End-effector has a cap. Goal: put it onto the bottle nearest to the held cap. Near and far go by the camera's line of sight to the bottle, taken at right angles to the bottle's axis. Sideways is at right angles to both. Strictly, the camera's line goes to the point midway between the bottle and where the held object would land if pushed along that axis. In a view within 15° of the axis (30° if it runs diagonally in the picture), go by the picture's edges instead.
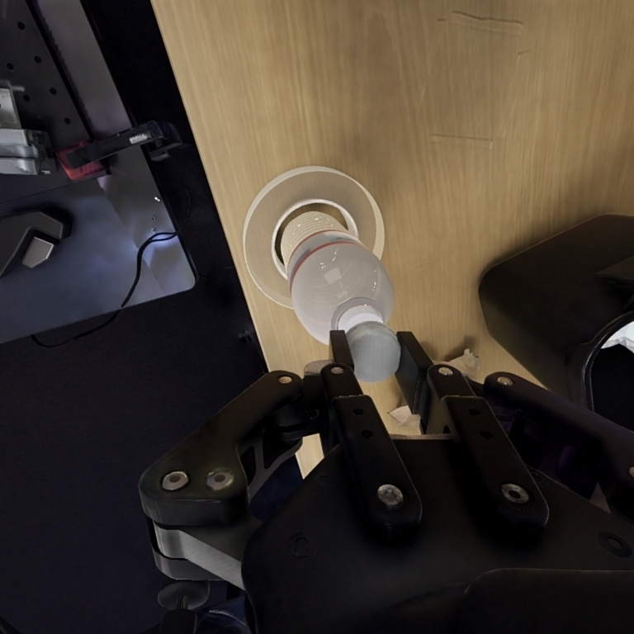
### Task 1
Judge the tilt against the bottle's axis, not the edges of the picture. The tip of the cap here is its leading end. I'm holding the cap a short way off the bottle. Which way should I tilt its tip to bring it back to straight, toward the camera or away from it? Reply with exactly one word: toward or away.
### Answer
toward
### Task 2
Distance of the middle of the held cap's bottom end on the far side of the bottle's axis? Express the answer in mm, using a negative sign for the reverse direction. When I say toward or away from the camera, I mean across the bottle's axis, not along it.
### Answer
3.9
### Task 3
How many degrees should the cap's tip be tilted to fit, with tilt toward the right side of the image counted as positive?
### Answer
-5°
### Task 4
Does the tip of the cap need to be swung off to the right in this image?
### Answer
No.
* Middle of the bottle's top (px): x=363, y=333
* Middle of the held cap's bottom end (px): x=369, y=347
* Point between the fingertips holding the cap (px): x=369, y=348
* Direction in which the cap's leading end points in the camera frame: [-0.02, -0.37, 0.93]
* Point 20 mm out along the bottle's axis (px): x=375, y=353
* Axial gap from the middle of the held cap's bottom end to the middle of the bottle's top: 7.5 mm
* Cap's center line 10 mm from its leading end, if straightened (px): x=375, y=358
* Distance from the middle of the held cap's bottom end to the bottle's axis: 4.1 mm
